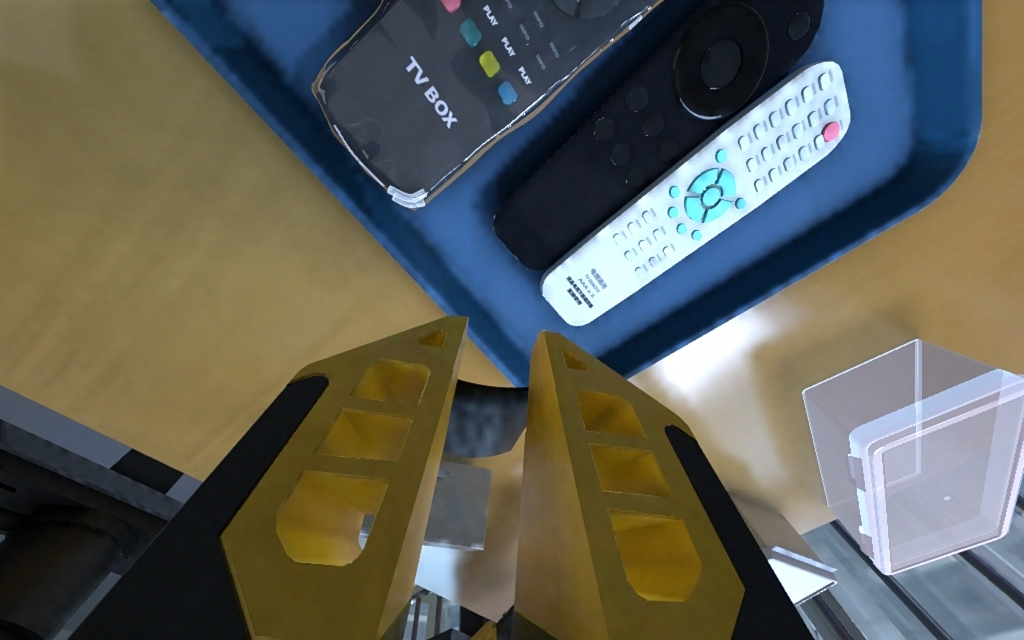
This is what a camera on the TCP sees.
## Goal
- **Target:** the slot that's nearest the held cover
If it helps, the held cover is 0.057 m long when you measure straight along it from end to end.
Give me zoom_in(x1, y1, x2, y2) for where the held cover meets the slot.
zoom_in(330, 320, 560, 550)
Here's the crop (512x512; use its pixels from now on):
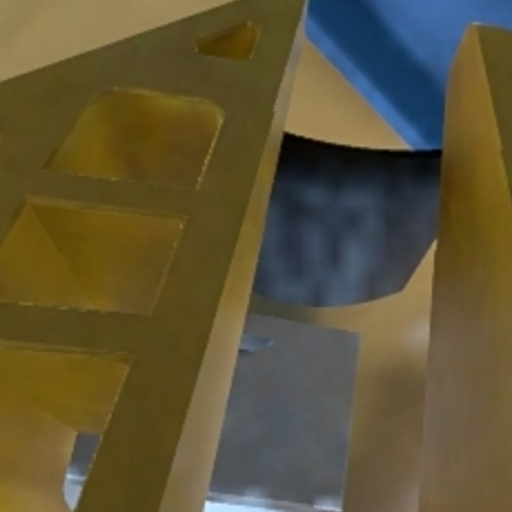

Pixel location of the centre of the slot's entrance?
[208, 341]

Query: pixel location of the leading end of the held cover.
[302, 287]

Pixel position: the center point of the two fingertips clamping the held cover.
[380, 31]

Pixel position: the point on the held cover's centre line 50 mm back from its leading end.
[336, 171]

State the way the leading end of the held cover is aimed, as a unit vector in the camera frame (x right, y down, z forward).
[-0.19, 0.60, 0.78]

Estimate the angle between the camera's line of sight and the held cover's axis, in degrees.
17°

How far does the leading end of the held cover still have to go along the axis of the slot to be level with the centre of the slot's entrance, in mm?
Can't tell exactly from nearly end-on: probably 87 to 113 mm. A look from the side would settle it.

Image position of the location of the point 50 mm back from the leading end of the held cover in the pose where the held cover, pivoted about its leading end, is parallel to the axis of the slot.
[396, 189]

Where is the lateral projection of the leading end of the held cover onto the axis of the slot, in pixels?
[289, 230]

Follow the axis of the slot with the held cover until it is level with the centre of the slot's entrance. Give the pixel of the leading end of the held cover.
[215, 380]

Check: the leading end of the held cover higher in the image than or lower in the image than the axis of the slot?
lower

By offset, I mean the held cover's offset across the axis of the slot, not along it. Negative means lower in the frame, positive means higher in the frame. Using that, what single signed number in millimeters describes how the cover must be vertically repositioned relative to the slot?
+10.1 mm

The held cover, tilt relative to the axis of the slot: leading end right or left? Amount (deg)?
right, 9°

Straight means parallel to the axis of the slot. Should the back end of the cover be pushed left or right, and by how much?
Right, 9°

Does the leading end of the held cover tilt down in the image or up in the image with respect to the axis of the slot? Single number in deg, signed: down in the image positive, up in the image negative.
2

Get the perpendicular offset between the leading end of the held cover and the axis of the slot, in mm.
10.7 mm
